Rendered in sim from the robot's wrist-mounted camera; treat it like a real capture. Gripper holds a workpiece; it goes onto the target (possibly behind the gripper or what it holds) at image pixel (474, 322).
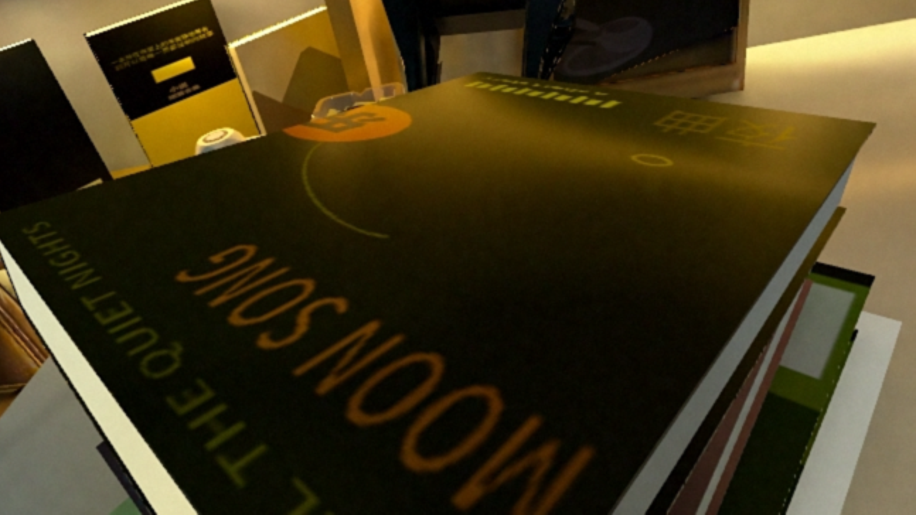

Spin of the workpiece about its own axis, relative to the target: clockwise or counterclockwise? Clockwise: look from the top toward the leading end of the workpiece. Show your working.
Across its leading end, its midline runs from (318, 195) to (748, 376)
Matched to the target, that would run from (314, 197) to (751, 370)
So it's rolled about 2° clockwise
So: Clockwise

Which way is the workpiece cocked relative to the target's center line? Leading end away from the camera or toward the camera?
Toward

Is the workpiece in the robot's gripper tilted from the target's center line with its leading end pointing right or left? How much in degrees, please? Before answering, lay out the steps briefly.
Leading end at (469, 259)
30 mm back along its center line: (471, 169)
If it were straight, that would be at (453, 176)
The difference has a component of 19.3 px right
At about 3.56 px/mm, that's 19.3 / 3.56 = 5.4 mm
Its top leans asin(5.4 / 30) = 10° that way, so its leading end points left
So: Left, 10°

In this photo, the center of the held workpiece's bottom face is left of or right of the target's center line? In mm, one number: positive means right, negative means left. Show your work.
Leading end at (469, 259), target at (474, 322)
Gap along the axis ≈ 27.2 mm
Pushed straight on, it lands at (481, 321)
Its miss has a component of 6.3 px right
Scale that way ≈ 3.0 px/mm
Offset = 6.3 / 3.0 = 2.1 mm
So: 2.1

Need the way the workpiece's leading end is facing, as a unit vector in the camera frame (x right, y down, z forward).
[0.05, 0.90, 0.43]

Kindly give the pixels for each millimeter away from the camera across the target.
2.1
